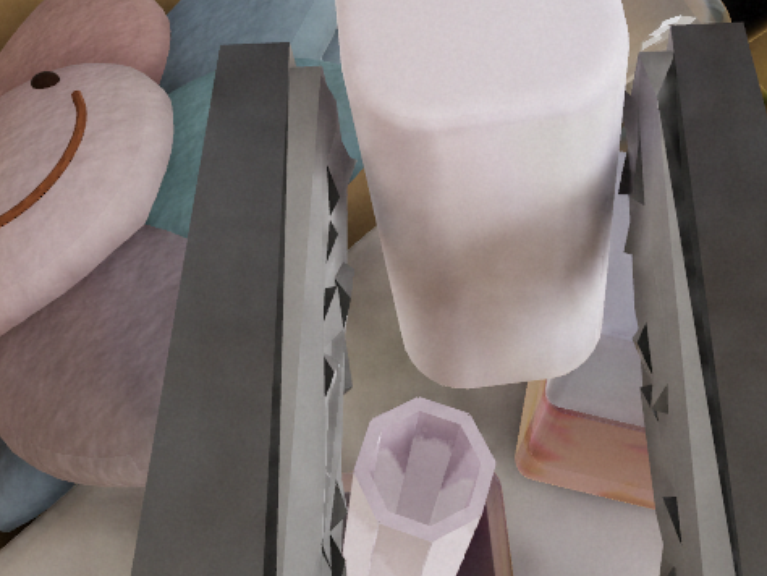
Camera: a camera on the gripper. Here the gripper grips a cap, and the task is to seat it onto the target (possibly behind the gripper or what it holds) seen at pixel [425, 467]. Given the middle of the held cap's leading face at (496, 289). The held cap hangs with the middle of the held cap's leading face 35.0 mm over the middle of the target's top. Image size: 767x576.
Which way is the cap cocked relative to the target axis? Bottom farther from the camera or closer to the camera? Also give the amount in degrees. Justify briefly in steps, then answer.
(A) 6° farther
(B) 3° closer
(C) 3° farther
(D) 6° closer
Bottom at (496, 289)
30 mm back along its center line: (484, 108)
If it were straight, that would be at (551, 104)
The difference has a component of 19.9 px closer to the camera
At about 13.31 px/mm, that's 19.9 / 13.31 = 1.5 mm
Its top leans asin(1.5 / 30) = 3° that way, so its bottom points farther from the camera
Answer: C

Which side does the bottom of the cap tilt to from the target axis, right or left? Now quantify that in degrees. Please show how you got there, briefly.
Bottom at (496, 289)
30 mm back along its center line: (484, 108)
If it were straight, that would be at (551, 104)
The difference has a component of 63.7 px left
At about 15.65 px/mm, that's 63.7 / 15.65 = 4.1 mm
Its top leans asin(4.1 / 30) = 8° that way, so its bottom points right
Answer: right, 8°

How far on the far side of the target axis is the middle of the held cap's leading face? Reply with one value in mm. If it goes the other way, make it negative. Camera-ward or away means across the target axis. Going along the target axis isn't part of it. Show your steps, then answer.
Bottom at (496, 289), target at (425, 467)
Gap along the axis ≈ 35.0 mm
Pushed straight on, it lands at (455, 425)
Its miss has a component of 49.7 px farther from the camera
Scale that way ≈ 9.82 px/mm
Offset = 49.7 / 9.82 = 5.1 mm
Answer: 5.1

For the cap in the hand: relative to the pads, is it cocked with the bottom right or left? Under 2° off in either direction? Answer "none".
none
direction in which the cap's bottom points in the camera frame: [0.09, 0.56, 0.82]
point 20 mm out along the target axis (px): (442, 401)
